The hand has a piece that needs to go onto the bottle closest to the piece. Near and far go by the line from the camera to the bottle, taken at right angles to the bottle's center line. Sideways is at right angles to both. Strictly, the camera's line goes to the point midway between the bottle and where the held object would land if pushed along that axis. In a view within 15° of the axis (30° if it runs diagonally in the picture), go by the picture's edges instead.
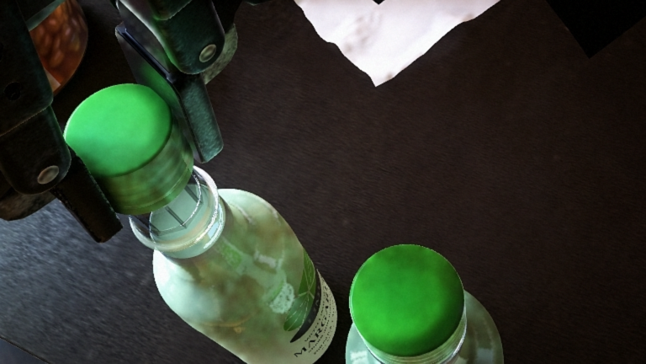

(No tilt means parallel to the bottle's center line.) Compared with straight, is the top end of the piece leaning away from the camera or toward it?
Away

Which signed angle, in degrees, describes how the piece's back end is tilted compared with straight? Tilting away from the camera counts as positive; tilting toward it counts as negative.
+3°

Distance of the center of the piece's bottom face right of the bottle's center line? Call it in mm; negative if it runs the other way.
+1

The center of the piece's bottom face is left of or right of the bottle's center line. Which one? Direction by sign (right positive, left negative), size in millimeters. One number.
+1

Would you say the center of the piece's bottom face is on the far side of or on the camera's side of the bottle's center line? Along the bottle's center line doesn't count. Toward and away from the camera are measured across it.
Camera's side

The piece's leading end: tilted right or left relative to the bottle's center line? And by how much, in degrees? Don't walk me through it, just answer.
Left, 7°

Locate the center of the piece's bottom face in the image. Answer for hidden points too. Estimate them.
[142, 168]

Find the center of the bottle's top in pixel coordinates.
[148, 180]

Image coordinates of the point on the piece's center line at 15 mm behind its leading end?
[121, 134]

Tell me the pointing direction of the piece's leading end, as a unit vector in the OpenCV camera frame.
[0.11, 0.50, 0.86]

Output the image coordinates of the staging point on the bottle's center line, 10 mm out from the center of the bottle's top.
[133, 164]

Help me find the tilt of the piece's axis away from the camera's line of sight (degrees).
37°

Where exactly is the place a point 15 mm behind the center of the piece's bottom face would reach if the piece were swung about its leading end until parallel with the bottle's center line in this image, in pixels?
[116, 142]

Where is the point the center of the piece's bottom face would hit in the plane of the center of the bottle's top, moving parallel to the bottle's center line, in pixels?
[155, 183]

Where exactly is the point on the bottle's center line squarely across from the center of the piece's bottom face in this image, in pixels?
[134, 166]
